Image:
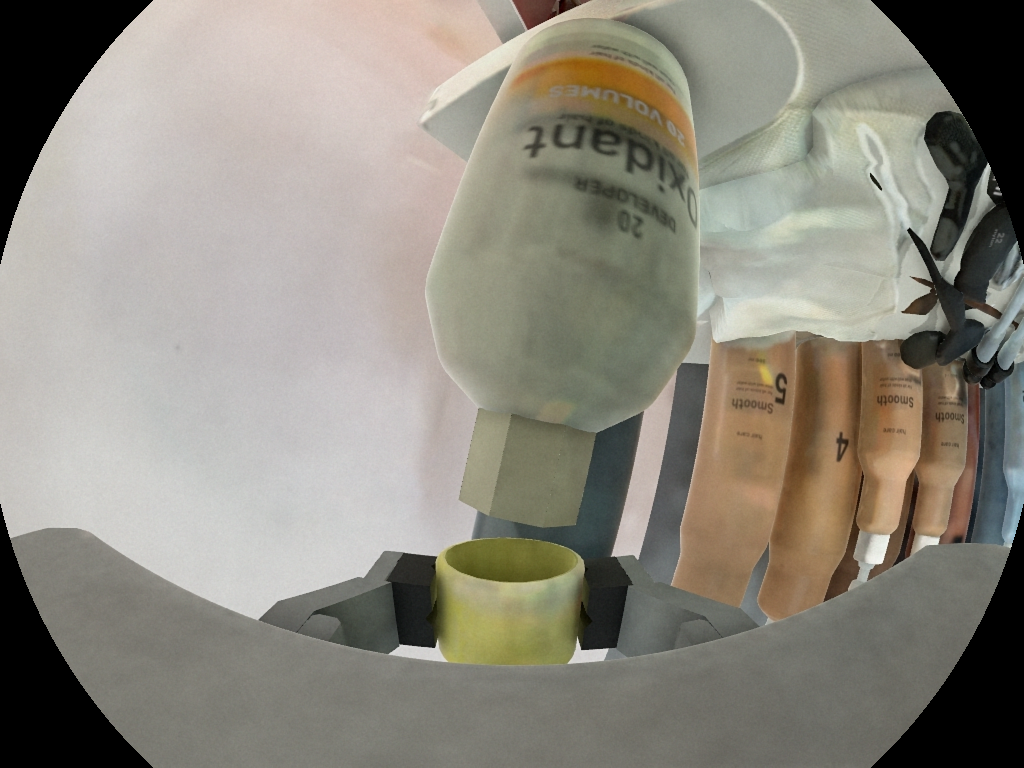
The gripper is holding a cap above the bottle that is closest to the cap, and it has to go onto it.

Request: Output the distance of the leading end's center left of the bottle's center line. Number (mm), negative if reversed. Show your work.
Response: Leading end at (510,556), bottle at (517,508)
Gap along the axis ≈ 10.9 mm
Pushed straight on, it lands at (520,512)
Its miss has a component of 3.9 px right
Scale that way ≈ 4.38 px/mm
Offset = 3.9 / 4.38 = 0.9 mm
Answer: -0.9
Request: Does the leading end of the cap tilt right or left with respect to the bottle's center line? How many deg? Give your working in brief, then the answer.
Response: Leading end at (510,556)
20 mm back along its center line: (507,629)
If it were straight, that would be at (492,627)
The difference has a component of 15.1 px right
At about 4.14 px/mm, that's 15.1 / 4.14 = 3.6 mm
Its back end leans asin(3.6 / 20) = 10° that way, so its leading end points left
Answer: 10 deg left
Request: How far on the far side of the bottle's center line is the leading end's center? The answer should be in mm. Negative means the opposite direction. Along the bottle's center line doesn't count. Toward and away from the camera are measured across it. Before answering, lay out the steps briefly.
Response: Leading end at (510,556), bottle at (517,508)
Gap along the axis ≈ 10.9 mm
Pushed straight on, it lands at (520,512)
Its miss has a component of 3.3 px closer to the camera
Scale that way ≈ 0.92 px/mm
Offset = 3.3 / 0.92 = 3.6 mm
Answer: -3.6
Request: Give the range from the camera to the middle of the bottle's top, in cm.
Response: 8.6 cm
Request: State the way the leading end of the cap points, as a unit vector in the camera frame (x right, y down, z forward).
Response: [0.03, -0.99, 0.13]
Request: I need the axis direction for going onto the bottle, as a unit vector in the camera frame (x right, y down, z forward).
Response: [0.21, -0.97, 0.12]
